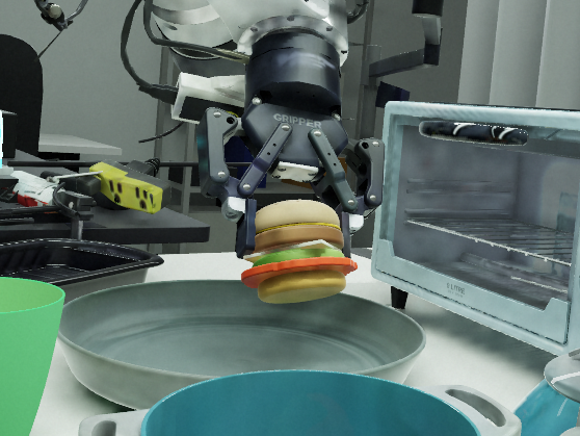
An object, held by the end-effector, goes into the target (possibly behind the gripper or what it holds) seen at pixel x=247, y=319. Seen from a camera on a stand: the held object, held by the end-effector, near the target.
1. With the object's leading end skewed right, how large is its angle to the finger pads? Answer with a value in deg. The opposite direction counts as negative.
9
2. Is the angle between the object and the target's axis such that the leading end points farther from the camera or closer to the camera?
closer
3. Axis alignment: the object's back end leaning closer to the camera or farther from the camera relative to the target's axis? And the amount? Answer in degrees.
farther, 23 deg
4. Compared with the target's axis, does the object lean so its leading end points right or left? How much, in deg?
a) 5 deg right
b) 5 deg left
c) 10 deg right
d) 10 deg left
c
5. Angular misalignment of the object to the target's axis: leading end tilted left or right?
right
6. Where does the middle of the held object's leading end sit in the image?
[302, 295]
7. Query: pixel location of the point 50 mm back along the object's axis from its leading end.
[295, 226]
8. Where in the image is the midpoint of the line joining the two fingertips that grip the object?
[294, 268]
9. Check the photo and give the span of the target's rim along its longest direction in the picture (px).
367 px
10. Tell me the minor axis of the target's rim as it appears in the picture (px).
97 px
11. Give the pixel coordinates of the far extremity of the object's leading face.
[303, 302]
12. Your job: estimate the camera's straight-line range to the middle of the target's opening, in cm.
57.5 cm
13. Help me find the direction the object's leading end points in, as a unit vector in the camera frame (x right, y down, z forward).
[0.14, 0.95, -0.29]
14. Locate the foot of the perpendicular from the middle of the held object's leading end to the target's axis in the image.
[249, 291]
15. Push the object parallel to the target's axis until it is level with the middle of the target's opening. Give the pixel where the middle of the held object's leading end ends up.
[300, 323]
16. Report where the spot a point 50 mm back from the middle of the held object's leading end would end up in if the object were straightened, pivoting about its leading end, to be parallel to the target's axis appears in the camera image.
[308, 224]
